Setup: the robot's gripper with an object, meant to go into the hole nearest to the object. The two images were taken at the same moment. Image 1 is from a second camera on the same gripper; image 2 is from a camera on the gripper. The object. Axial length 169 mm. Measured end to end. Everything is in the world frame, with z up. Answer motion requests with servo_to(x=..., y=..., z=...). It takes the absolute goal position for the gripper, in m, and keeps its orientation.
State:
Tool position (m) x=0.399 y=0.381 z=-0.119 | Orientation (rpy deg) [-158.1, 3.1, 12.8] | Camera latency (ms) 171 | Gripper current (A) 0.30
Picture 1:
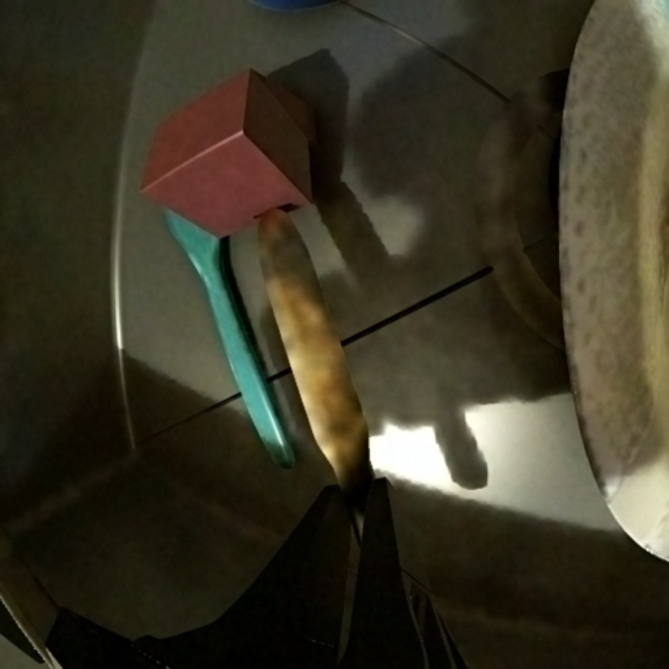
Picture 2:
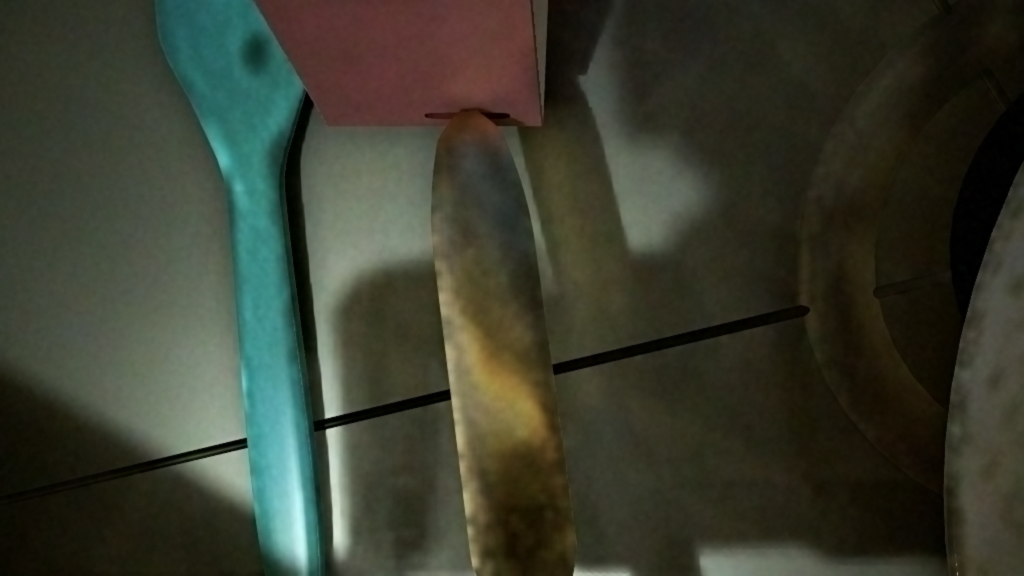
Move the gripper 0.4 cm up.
servo_to(x=0.399, y=0.381, z=-0.115)
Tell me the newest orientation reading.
[-158.1, 3.1, 12.8]
